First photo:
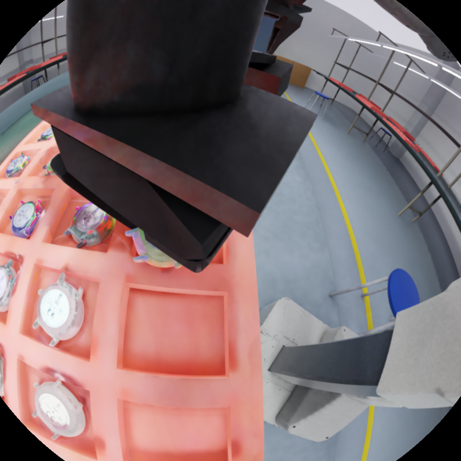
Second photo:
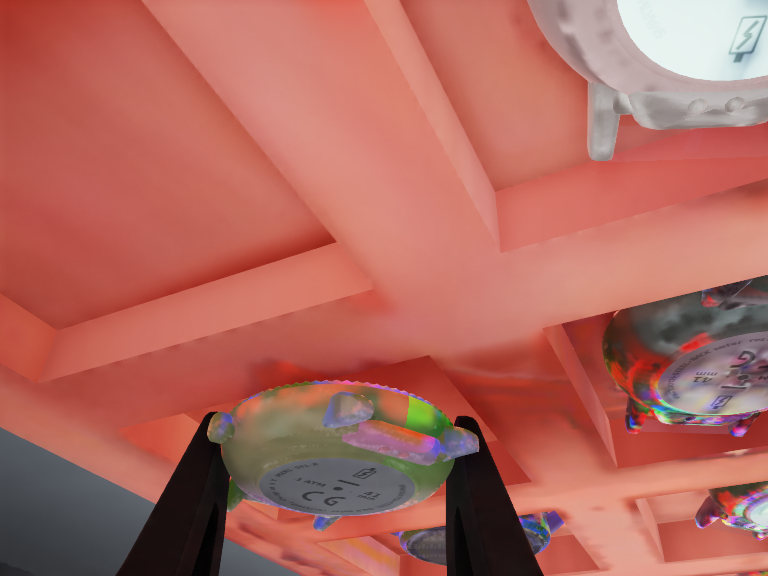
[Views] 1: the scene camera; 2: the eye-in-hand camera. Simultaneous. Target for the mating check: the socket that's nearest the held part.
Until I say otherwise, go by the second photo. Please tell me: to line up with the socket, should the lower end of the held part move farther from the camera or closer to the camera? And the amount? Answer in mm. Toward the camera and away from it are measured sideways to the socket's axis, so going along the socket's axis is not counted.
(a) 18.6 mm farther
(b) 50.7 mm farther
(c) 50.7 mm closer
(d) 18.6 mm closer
a
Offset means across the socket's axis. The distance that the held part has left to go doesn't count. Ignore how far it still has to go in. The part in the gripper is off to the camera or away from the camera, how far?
To the camera, 18.6 mm.
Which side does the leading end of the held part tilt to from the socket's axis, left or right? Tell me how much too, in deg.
left, 1 deg
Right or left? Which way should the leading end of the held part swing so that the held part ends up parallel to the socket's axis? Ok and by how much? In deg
right, 1 deg
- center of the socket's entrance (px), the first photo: (181, 225)
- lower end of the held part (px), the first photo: (165, 240)
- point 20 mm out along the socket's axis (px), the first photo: (182, 208)
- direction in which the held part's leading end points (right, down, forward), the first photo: [-0.19, 0.55, 0.81]
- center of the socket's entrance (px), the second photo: (336, 456)
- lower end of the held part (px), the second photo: (340, 431)
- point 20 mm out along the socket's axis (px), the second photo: (330, 554)
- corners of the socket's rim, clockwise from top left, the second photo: (114, 428), (430, 353), (533, 481), (278, 520)
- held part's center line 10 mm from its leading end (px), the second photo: (337, 483)
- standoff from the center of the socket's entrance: 3.0 mm
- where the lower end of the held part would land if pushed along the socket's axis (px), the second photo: (341, 416)
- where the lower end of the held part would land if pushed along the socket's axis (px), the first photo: (165, 242)
